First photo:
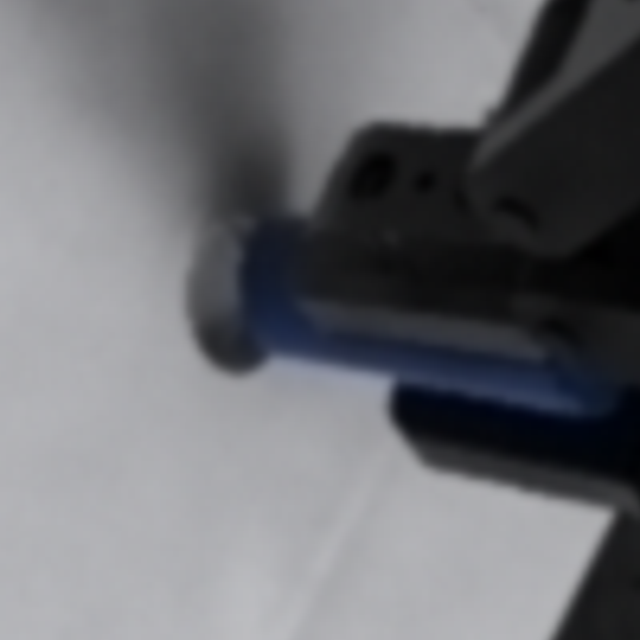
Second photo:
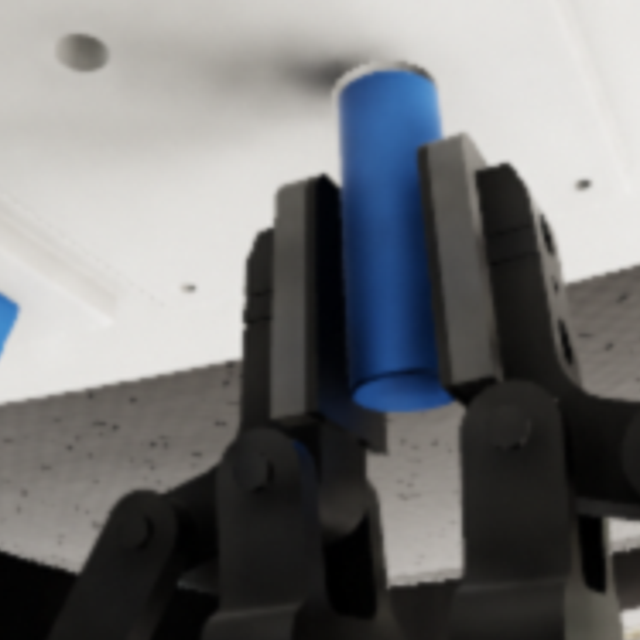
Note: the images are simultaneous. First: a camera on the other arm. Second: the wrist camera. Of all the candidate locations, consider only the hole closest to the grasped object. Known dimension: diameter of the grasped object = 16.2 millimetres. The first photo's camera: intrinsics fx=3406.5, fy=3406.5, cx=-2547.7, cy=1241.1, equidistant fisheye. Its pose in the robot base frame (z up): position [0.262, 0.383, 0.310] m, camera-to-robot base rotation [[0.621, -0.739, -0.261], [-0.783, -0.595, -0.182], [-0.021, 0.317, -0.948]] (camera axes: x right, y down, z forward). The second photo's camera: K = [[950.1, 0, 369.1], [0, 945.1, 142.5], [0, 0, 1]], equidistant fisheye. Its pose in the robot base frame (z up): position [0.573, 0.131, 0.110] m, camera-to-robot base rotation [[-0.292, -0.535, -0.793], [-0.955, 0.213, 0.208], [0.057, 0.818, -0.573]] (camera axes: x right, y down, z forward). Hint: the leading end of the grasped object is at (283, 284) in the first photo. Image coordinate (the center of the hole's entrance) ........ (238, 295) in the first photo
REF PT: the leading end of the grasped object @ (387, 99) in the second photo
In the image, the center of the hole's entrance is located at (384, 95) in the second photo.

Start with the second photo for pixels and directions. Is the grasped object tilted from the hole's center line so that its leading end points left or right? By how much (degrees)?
0 degrees

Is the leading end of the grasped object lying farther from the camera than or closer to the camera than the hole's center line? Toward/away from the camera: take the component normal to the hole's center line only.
closer
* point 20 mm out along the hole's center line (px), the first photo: (359, 314)
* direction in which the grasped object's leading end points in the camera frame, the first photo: [0.03, -0.32, 0.95]
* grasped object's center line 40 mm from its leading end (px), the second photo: (406, 331)
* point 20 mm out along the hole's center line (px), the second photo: (393, 198)
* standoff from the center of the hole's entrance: 0.0040 m
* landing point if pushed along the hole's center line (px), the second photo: (386, 80)
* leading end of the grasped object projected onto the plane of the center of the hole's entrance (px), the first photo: (259, 281)
